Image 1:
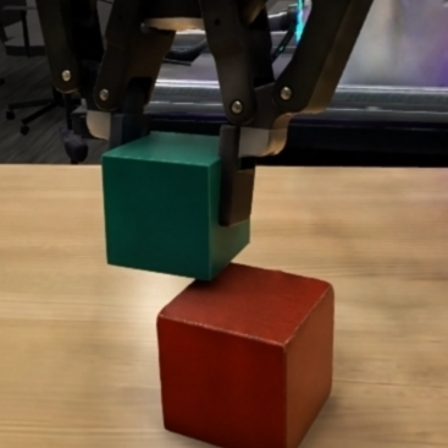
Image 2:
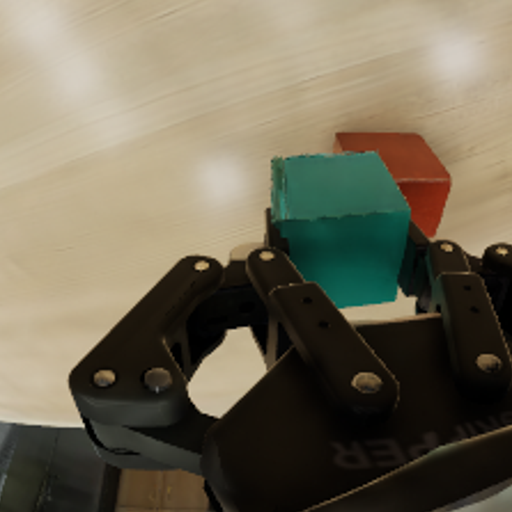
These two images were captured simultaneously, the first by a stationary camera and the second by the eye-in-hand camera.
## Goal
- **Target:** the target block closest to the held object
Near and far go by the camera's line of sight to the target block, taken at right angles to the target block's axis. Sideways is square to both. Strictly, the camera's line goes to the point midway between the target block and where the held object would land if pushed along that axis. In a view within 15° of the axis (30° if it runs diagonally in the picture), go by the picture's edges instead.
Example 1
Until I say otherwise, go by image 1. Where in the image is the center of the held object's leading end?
(180, 253)
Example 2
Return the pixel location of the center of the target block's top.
(247, 296)
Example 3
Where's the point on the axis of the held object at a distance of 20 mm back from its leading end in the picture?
(180, 206)
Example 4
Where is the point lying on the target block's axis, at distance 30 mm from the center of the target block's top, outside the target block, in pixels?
(246, 221)
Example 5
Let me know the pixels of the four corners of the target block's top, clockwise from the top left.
(154, 313), (216, 257), (335, 280), (286, 345)
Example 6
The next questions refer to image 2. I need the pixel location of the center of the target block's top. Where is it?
(395, 222)
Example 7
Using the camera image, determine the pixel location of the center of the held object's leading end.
(325, 198)
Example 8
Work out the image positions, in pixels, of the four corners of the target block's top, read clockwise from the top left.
(353, 179), (454, 179), (429, 257), (338, 261)
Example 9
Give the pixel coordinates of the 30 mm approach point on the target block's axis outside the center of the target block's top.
(414, 264)
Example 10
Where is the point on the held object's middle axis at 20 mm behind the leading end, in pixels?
(333, 224)
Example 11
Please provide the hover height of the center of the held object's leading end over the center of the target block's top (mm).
3
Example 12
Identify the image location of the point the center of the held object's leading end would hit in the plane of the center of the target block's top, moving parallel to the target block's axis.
(324, 194)
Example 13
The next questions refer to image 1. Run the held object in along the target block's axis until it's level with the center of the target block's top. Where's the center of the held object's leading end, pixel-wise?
(181, 260)
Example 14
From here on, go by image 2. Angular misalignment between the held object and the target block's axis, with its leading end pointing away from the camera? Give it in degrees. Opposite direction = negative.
3.8
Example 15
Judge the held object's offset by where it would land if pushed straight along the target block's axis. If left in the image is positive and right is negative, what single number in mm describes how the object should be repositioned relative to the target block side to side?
-27 mm
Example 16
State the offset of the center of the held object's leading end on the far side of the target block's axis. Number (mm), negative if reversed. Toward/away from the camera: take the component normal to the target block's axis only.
-31
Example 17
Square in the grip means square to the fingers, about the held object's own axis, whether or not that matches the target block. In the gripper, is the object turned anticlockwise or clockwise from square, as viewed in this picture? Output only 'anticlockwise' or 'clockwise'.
anticlockwise
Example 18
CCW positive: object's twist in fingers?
+5.4°
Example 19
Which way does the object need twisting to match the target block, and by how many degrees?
Clockwise, 5.5°
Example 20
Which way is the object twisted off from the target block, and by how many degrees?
Counterclockwise, 5.5°
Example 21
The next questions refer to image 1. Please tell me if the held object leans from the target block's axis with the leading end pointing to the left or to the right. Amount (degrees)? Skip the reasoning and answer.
1.8° left
